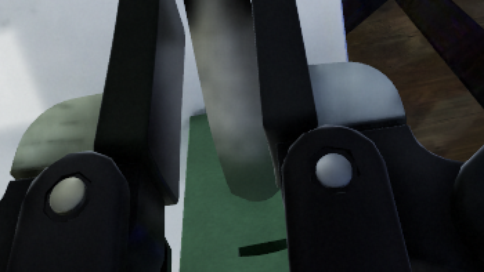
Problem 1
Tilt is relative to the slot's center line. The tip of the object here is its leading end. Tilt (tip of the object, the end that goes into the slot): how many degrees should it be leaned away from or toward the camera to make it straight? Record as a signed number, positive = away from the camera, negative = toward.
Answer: -15°
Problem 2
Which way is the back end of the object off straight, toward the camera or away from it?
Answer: Toward the camera, by 15°.
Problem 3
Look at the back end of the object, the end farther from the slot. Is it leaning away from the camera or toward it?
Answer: Toward it
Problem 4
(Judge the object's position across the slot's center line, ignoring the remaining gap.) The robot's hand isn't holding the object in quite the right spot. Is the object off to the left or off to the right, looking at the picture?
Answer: It's off to the right.
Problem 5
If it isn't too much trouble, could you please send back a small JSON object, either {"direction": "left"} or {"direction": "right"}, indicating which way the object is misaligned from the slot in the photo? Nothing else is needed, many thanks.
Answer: {"direction": "right"}
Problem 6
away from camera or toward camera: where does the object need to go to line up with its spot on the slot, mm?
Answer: away from camera, 4.6 mm
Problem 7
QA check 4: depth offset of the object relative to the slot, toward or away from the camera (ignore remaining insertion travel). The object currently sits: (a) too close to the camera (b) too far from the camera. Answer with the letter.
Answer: a
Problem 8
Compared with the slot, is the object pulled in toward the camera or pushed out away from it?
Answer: Pulled in
